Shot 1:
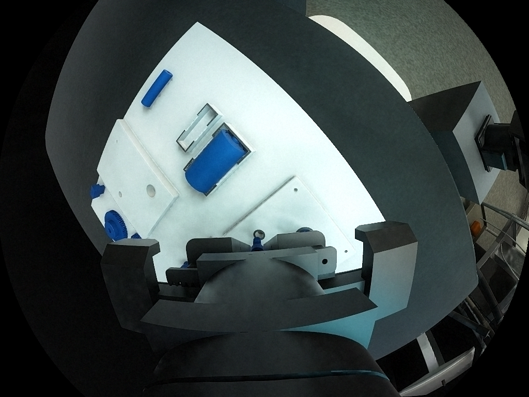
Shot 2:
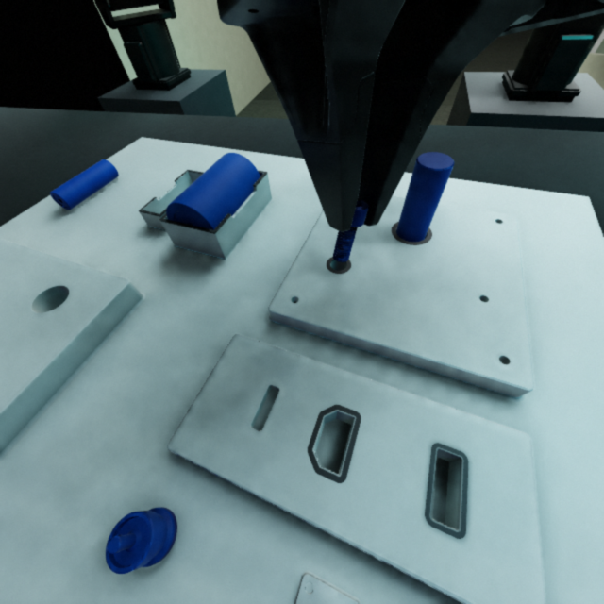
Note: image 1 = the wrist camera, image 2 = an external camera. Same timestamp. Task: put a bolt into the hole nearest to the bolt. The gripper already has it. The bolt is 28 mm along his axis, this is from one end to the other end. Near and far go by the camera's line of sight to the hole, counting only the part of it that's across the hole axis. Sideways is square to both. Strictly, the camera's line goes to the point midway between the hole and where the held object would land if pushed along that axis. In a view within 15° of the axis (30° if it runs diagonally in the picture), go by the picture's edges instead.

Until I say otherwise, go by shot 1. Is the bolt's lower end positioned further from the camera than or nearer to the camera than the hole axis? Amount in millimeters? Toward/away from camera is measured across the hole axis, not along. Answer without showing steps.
Further, 2.8 mm
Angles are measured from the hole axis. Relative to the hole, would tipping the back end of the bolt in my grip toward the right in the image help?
No
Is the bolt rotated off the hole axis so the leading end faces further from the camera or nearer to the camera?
Further
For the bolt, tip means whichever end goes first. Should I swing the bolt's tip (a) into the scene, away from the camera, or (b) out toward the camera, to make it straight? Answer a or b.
b
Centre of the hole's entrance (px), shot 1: [259, 235]
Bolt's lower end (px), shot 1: [257, 240]
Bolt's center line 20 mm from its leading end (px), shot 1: [257, 249]
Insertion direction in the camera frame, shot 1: [0.17, -0.29, 0.94]
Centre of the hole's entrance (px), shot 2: [338, 264]
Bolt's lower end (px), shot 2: [340, 258]
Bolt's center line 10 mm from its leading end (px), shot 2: [344, 240]
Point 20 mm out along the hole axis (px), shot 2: [340, 234]
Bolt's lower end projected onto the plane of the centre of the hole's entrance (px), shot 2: [339, 268]
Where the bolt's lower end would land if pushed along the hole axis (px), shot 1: [258, 237]
